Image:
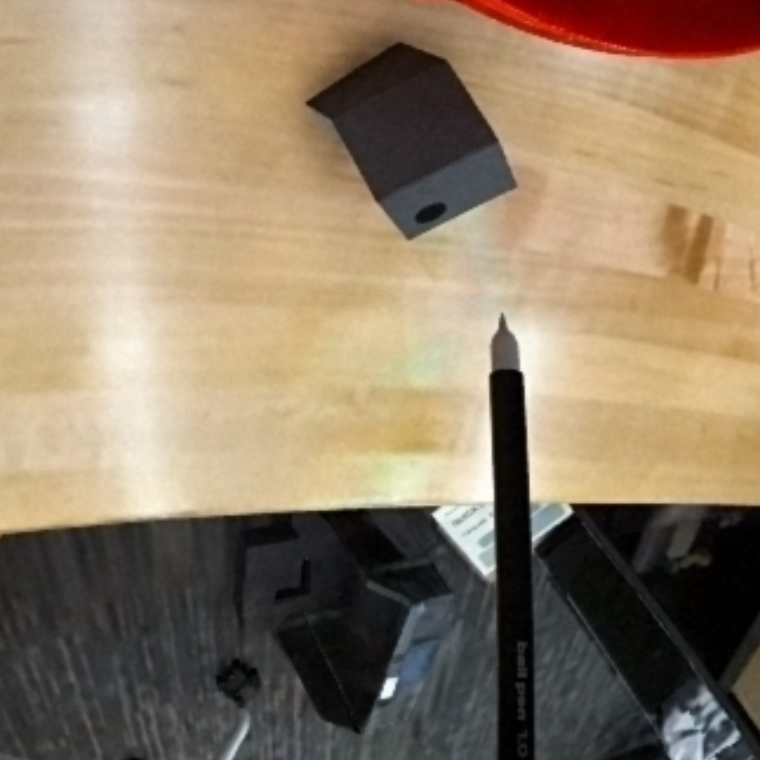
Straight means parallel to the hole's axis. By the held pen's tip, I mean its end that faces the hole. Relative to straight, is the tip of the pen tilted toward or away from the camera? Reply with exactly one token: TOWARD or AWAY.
AWAY
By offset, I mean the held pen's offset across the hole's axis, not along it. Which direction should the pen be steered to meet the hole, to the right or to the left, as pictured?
It should be steered to the left.
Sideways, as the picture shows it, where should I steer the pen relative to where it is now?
Further left
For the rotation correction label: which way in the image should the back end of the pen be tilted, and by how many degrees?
Right, 20°
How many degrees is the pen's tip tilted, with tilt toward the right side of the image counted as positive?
20°
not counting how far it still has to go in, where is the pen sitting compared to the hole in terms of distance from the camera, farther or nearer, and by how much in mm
nearer, 4 mm
